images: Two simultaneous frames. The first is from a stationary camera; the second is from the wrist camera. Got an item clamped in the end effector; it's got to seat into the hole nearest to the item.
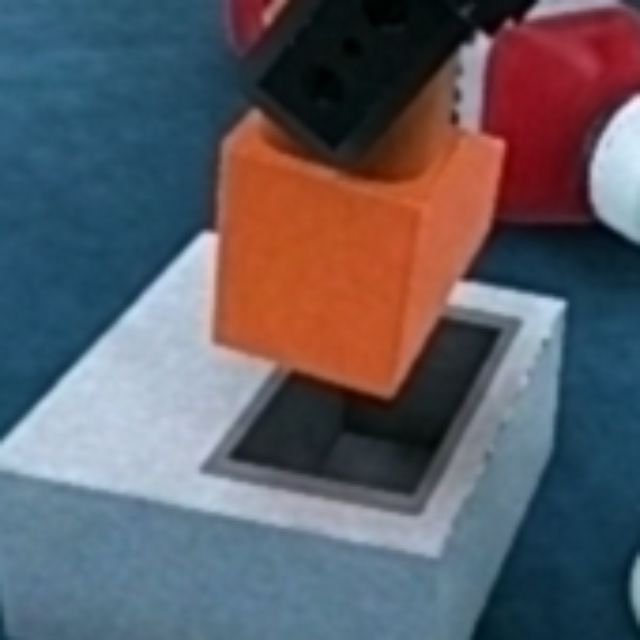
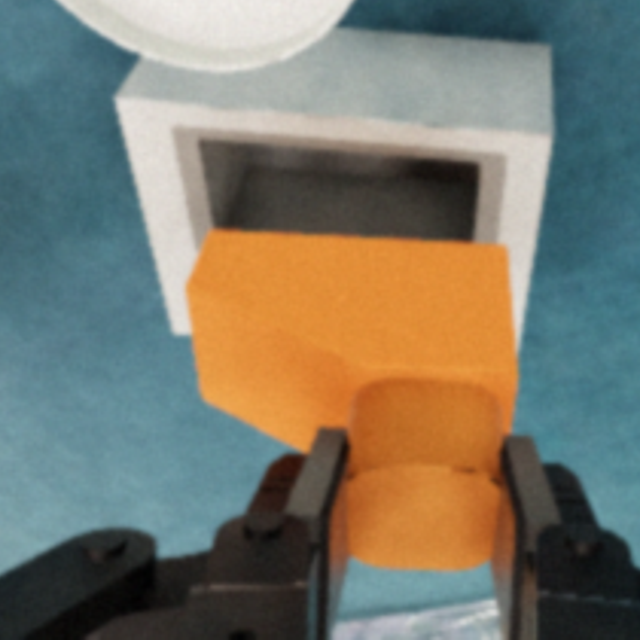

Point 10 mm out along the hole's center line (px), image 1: (376, 344)
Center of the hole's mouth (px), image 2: (341, 206)
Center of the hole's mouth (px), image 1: (375, 388)
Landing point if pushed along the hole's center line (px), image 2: (376, 211)
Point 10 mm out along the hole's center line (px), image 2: (333, 234)

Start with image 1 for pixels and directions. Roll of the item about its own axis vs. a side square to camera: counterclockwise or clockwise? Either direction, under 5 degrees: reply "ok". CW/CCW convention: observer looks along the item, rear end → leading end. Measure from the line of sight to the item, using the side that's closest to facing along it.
Clockwise
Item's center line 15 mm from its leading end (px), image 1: (370, 209)

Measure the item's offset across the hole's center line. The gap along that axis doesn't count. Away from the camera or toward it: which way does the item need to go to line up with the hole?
away

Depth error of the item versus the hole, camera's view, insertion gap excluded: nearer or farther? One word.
nearer

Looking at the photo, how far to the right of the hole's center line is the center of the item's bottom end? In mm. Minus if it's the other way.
-3

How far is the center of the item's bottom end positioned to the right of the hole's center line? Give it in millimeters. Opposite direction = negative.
-3
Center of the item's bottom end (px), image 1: (360, 280)

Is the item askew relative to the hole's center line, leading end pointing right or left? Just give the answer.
Left
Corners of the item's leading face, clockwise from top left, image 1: (334, 177), (490, 226), (390, 400), (207, 344)
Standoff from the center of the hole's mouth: 28 mm
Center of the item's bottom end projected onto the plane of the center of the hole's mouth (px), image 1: (359, 409)
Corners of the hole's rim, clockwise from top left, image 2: (197, 138), (481, 162), (471, 269), (216, 246)
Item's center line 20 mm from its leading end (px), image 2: (349, 358)

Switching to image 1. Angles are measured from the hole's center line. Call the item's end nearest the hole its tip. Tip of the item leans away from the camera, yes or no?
Yes
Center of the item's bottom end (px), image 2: (358, 294)
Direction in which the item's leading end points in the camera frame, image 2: [0.01, -0.56, 0.83]

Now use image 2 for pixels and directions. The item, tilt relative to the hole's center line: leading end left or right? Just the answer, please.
Left

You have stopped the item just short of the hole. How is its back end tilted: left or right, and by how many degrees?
Right, 2.2°
